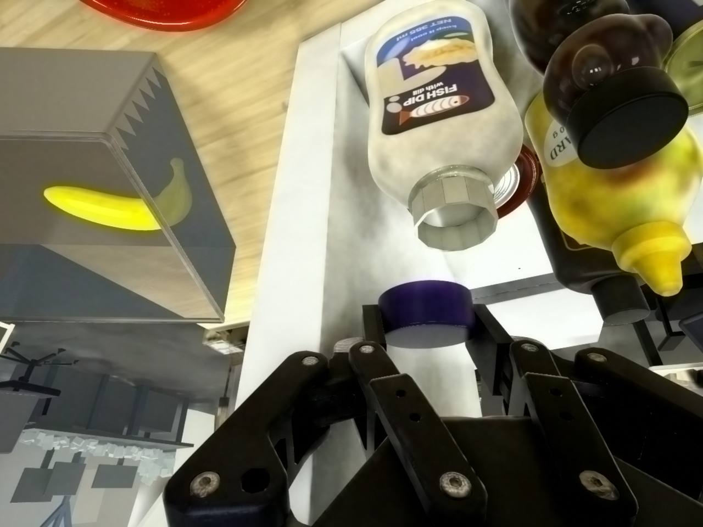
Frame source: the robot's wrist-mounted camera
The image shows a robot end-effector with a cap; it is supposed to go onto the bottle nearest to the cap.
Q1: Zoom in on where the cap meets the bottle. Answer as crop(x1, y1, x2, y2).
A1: crop(300, 120, 560, 380)
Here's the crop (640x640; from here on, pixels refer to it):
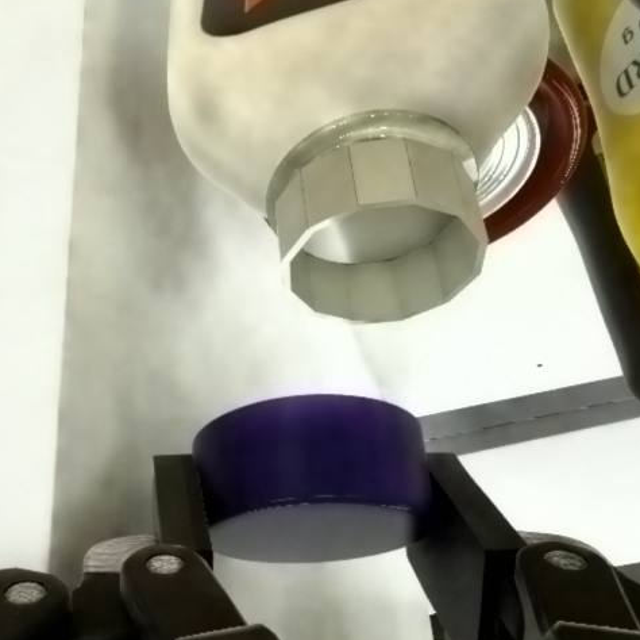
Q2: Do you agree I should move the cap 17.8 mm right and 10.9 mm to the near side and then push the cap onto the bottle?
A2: No. Tilt the cap's tail end 7° to the near side, pivoting on its leading end. Then make that move, and push it straight on.
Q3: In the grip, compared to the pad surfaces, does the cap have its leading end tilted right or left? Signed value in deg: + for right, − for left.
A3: 0
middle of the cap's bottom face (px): (302, 438)
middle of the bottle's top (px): (381, 267)
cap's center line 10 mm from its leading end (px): (308, 493)
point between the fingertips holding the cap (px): (298, 499)
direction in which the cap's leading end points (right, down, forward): [-0.01, -0.90, 0.44]
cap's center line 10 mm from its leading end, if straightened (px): (308, 490)
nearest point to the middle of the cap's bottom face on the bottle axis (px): (404, 396)
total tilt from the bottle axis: 7°
